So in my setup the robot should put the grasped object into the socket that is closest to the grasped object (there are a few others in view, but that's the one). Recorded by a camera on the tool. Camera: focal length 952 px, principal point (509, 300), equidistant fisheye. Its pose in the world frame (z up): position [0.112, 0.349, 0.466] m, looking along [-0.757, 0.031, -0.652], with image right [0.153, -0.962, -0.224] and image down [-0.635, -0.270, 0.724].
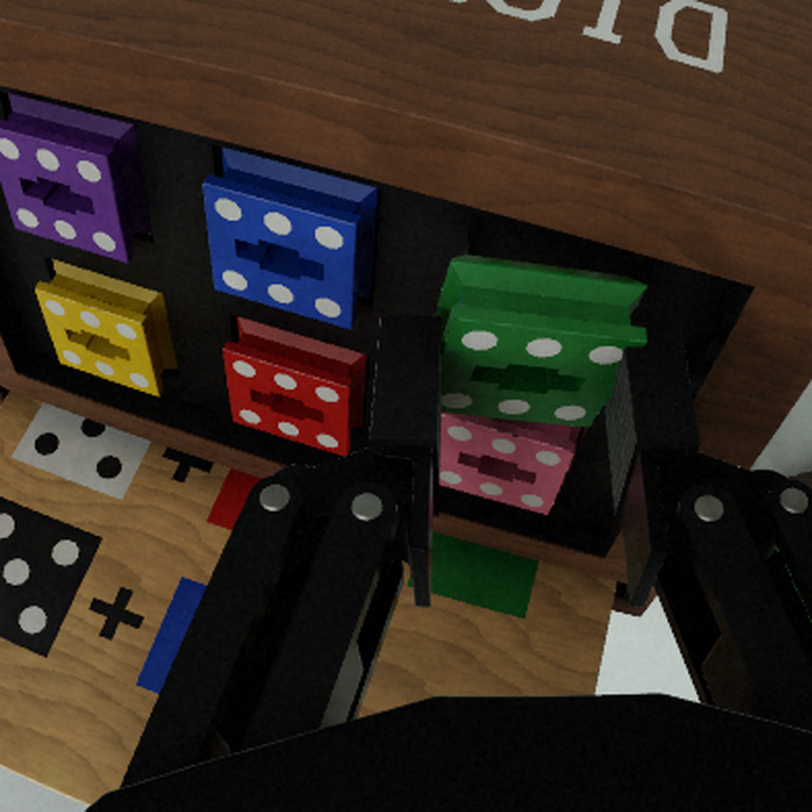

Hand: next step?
Tilt the grasped object's back end 14.1° to the left and 6.2° nearer to the camera, pivoting on its leading end. Roll it 4.9° anticlockwise, as seen from its back end. Shift the grasped object 0.22 cm to the right and 1.14 cm further from the camera. Then push it straight in.

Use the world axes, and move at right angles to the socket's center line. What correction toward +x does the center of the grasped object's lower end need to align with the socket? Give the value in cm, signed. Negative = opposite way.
-1.14

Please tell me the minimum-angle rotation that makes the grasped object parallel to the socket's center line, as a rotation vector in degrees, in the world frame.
[-14, 6, 0]

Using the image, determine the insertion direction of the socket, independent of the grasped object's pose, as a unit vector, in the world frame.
[0.00, 0.00, -1.00]

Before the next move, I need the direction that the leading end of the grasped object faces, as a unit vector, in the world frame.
[0.11, 0.24, -0.96]

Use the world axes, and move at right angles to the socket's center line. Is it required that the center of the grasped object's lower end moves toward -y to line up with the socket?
yes

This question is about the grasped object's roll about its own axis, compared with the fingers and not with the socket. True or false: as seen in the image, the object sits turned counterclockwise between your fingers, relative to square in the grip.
False

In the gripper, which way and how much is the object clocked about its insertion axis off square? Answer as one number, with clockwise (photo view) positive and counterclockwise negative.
10.0°
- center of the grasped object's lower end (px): (527, 310)
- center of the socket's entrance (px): (545, 299)
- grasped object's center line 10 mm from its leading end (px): (528, 372)
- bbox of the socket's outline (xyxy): [450, 212, 655, 374]
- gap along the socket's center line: 1.29 cm
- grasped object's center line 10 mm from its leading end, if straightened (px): (511, 365)
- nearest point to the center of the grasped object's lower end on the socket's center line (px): (528, 362)
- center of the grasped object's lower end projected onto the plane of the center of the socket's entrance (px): (545, 247)
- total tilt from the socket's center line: 15.4°
